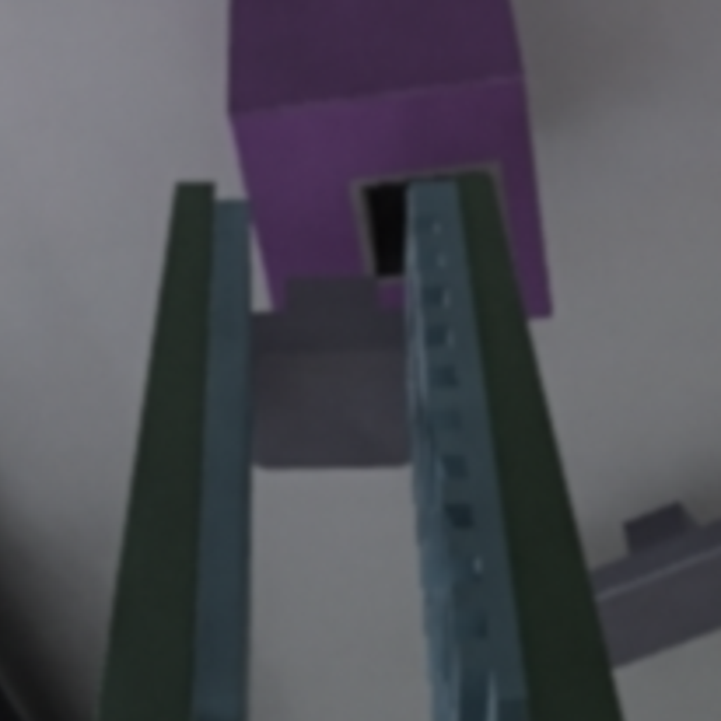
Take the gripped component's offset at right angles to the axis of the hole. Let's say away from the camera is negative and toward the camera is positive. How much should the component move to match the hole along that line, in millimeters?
-4.2 mm
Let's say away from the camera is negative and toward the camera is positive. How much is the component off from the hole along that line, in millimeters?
+4.2 mm
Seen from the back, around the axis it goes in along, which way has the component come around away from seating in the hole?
Clockwise
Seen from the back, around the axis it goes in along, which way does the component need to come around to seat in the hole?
Counterclockwise
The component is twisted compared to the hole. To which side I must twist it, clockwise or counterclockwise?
Counterclockwise
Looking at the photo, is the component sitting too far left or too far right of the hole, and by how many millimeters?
Too far left, 10.8 mm
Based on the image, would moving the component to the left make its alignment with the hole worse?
Yes
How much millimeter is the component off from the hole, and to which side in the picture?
10.8 mm to the left
